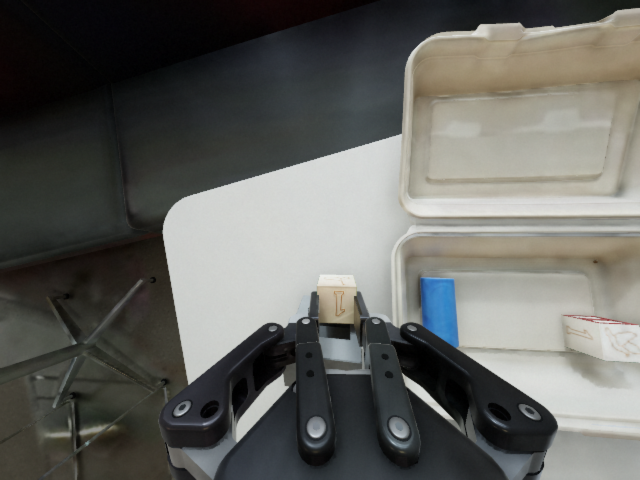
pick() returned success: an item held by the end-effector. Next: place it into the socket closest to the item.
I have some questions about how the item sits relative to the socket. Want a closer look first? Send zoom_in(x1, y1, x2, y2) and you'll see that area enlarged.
zoom_in(270, 260, 380, 370)
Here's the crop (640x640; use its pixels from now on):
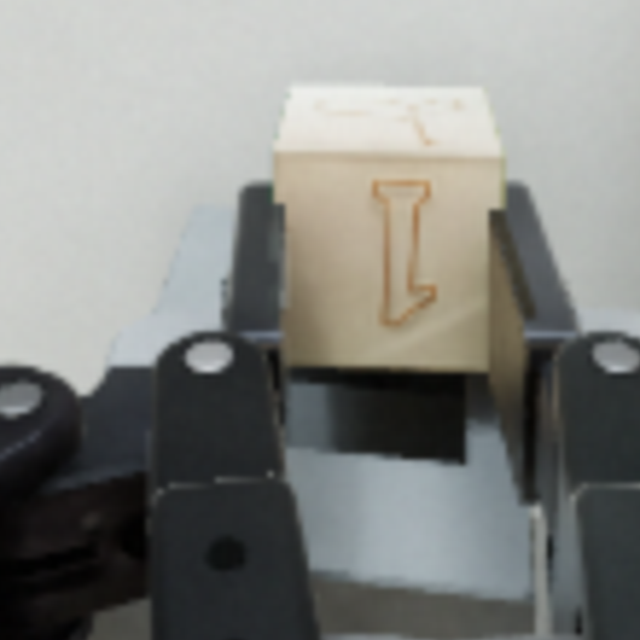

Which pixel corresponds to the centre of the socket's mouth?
(359, 368)

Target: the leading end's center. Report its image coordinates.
(386, 316)

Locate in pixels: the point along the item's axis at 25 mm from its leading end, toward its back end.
(386, 148)

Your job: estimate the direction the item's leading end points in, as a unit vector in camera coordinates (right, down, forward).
[0.01, 0.99, 0.11]

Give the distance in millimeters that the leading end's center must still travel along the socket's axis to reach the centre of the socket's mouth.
5.3 mm

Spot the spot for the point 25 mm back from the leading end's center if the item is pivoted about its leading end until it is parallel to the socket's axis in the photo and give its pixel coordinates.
(386, 167)

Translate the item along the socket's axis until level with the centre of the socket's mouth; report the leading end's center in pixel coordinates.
(386, 346)

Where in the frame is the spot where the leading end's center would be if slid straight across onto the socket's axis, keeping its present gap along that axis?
(358, 338)

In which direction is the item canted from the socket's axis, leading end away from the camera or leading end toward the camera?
toward

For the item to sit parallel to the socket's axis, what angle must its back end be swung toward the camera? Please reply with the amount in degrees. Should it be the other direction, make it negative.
+13

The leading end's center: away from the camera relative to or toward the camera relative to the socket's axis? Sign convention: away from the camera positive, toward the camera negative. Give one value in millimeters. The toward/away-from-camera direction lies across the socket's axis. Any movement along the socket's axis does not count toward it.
+4.5

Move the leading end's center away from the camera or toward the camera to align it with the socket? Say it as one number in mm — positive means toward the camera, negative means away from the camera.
+4.5

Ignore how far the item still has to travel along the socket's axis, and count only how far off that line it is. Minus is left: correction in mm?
-4.0 mm

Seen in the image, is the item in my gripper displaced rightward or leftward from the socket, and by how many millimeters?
Rightward, 4.0 mm

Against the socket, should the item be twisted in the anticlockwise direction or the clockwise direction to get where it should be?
clockwise

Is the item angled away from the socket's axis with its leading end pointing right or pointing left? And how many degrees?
0°
